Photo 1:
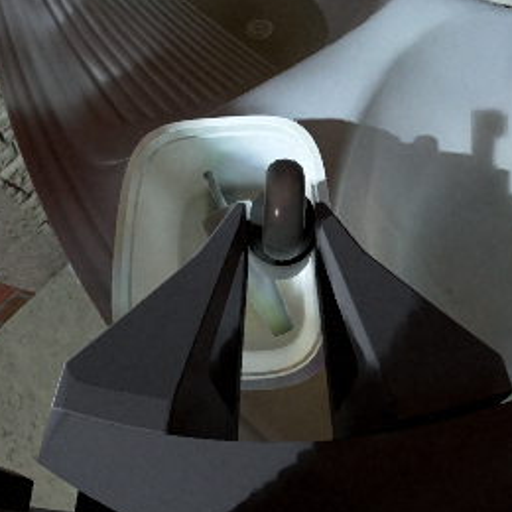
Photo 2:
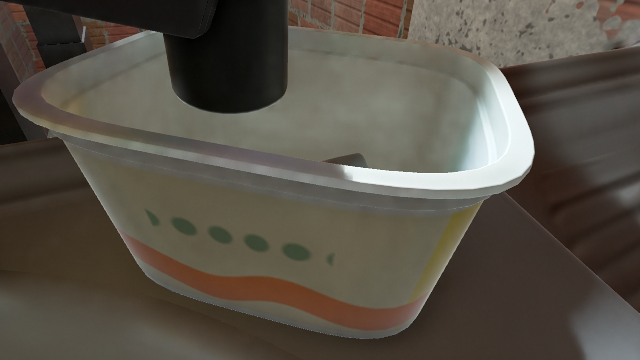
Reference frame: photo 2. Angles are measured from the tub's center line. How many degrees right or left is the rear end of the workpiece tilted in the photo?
2.5° right.

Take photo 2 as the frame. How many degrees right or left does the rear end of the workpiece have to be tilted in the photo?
2.5° left.

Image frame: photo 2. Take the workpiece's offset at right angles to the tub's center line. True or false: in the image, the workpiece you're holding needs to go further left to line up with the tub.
False

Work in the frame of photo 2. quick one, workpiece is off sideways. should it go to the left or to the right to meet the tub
to the right

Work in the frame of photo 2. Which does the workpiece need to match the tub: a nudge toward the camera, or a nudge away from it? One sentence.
It needs a nudge away from the camera.

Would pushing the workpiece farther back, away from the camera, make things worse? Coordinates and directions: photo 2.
No

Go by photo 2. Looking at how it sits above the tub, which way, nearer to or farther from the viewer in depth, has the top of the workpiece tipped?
Toward the viewer

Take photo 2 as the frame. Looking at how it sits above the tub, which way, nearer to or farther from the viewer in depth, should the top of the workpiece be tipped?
Away from the viewer
